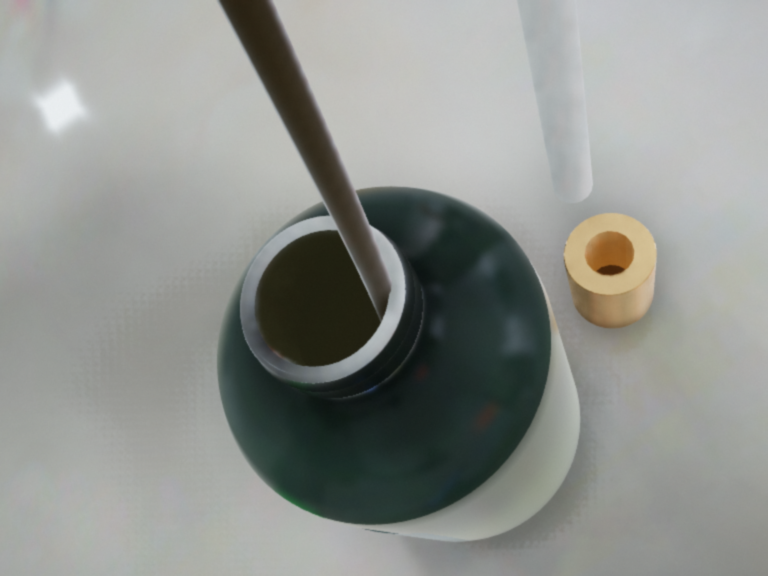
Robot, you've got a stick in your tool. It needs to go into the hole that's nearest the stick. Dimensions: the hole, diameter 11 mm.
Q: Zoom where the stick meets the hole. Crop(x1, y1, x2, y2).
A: crop(450, 100, 660, 310)
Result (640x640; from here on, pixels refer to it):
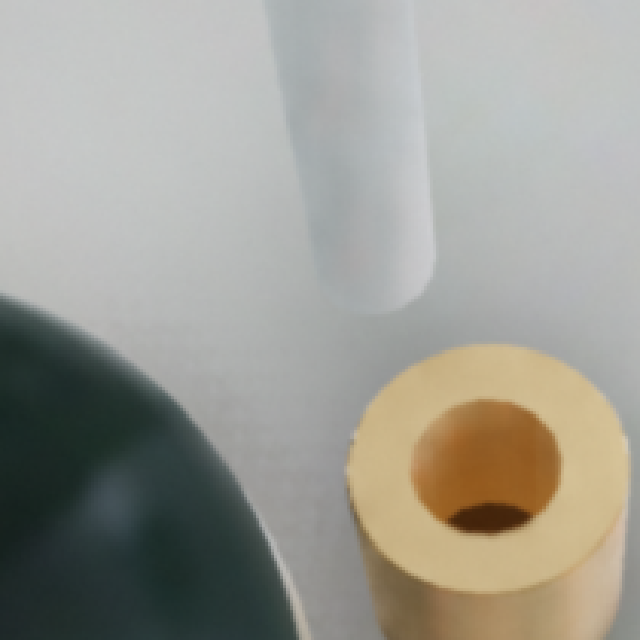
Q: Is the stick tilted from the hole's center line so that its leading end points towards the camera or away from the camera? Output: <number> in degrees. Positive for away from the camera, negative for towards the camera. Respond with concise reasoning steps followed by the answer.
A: If it were straight, the stick would be seen about 27° from end-on
It's seen about 27° from end-on
Its back end leans 27 - 27 = 0°
Final answer: 0
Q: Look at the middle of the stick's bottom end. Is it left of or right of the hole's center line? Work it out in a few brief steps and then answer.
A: Leading end at x=375, y=266, hole at x=485, y=466
Gap along the axis ≈ 24.7 mm
Pushed straight in, it lands at x=396, y=408
Its miss has a component of 81.5 px left
Scale that way ≈ 13.47 px/mm
Offset = 81.5 / 13.47 = 6.1 mm
Final answer: left
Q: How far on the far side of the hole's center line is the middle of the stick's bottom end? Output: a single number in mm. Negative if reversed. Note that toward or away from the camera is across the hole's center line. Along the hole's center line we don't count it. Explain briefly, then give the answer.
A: Leading end at x=375, y=266, hole at x=485, y=466
Gap along the axis ≈ 24.7 mm
Pushed straight in, it lands at x=396, y=408
Its miss has a component of 68.2 px away from the camera
Scale that way ≈ 11.98 px/mm
Offset = 68.2 / 11.98 = 5.7 mm
Final answer: 5.7
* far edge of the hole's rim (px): x=477, y=399
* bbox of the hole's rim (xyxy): [411, 400, 561, 534]
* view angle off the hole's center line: 22°
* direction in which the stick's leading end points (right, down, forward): [0.29, 0.34, 0.90]
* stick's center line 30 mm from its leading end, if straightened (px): x=338, y=30
